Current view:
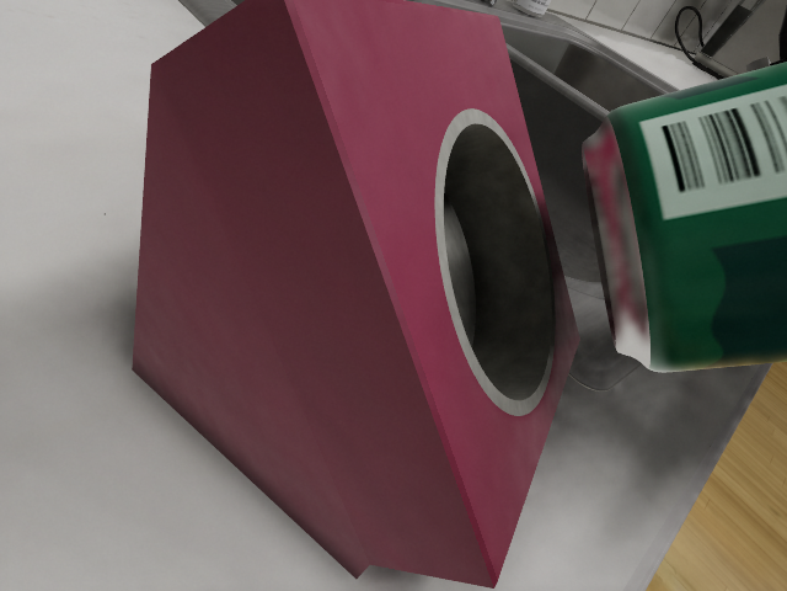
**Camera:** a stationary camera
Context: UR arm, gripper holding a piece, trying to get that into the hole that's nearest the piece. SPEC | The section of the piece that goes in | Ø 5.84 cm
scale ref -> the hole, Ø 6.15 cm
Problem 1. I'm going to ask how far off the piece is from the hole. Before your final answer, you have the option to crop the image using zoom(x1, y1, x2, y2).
zoom(307, 0, 787, 480)
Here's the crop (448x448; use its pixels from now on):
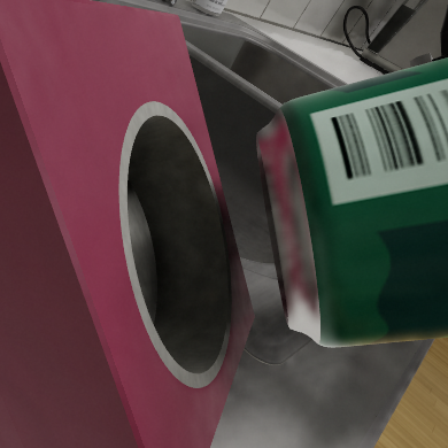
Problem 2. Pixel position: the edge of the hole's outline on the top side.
(166, 117)
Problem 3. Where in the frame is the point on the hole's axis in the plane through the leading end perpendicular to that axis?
(259, 230)
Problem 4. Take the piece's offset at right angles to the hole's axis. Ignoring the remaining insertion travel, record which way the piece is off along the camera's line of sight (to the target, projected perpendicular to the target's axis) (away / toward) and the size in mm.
Away, 13.1 mm
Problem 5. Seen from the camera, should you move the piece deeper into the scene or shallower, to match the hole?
Shallower
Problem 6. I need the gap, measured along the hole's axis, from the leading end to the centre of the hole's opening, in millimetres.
16.7
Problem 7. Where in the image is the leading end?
(271, 231)
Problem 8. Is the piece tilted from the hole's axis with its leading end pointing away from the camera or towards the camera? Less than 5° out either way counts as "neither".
Towards
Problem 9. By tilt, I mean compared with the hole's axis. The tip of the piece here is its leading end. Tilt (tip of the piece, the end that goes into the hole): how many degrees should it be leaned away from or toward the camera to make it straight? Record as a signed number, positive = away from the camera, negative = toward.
12°
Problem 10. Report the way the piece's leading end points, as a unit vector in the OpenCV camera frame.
[-0.92, 0.16, 0.36]
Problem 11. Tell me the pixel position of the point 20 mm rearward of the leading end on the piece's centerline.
(364, 215)
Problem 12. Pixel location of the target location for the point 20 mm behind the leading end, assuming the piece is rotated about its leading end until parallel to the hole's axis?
(365, 214)
